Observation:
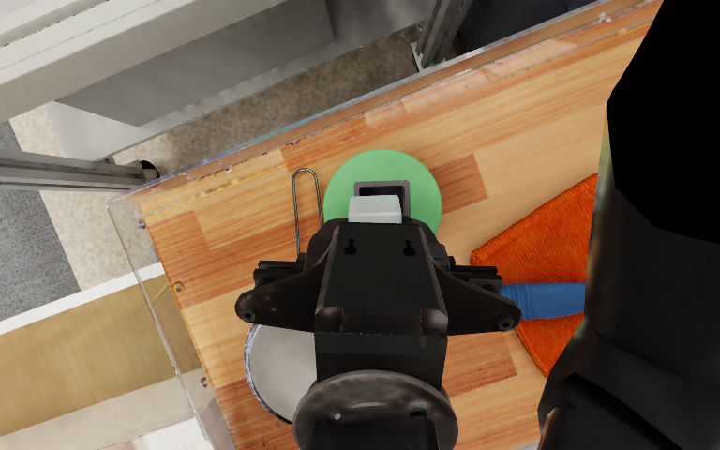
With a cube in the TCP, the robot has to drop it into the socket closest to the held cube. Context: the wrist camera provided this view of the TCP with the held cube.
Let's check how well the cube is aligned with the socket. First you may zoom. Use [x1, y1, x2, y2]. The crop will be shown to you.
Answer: [320, 170, 420, 270]
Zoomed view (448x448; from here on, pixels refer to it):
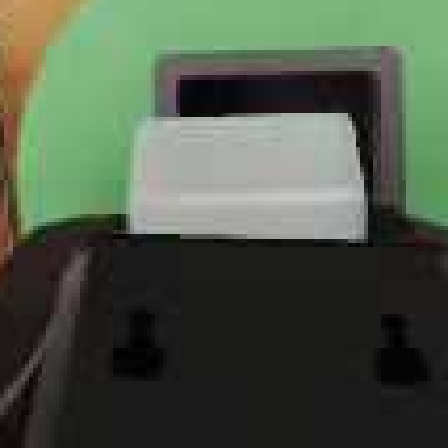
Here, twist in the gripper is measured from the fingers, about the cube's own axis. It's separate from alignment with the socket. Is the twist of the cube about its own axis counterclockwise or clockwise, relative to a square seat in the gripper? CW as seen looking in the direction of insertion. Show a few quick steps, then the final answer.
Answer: Across its leading end, its midline runs from (142, 213) to (352, 205)
Square in the fingers, that would run from (141, 207) to (352, 211)
So it's rolled about 4° counterclockwise
Answer: Counterclockwise
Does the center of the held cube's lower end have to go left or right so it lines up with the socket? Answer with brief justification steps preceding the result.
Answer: Leading end at (246, 209), socket at (279, 174)
Gap along the axis ≈ 16.9 mm
Pushed straight in, it lands at (245, 203)
Its miss has a component of 34.2 px left
Scale that way ≈ 7.75 px/mm
Offset = 34.2 / 7.75 = 4.4 mm
Answer: Right
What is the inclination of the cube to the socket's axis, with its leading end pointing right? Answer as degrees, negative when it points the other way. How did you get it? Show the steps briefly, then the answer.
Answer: Leading end at (246, 209)
10 mm back along its center line: (247, 246)
If it were straight, that would be at (247, 213)
The difference has a component of 0.1 px left
At about 8.89 px/mm, that's 0.1 / 8.89 = 0.0 mm
Its tail end leans asin(0.0 / 10) = 0° that way
Answer: 0
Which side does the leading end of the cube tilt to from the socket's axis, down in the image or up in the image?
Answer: Up
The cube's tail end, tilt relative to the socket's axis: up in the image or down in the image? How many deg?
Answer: Down, 22°
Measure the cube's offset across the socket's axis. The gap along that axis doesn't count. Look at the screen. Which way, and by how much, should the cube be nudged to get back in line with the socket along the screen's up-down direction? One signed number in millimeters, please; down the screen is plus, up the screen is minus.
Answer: -3.7 mm
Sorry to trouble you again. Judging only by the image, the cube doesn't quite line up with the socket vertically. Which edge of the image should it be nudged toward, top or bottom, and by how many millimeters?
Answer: Top, 3.7 mm
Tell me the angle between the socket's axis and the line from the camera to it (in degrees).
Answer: 2°
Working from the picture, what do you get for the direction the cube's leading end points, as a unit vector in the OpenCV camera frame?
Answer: [0.03, -0.44, 0.90]
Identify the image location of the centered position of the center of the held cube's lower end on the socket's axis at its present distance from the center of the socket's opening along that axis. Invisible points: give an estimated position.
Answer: (284, 178)
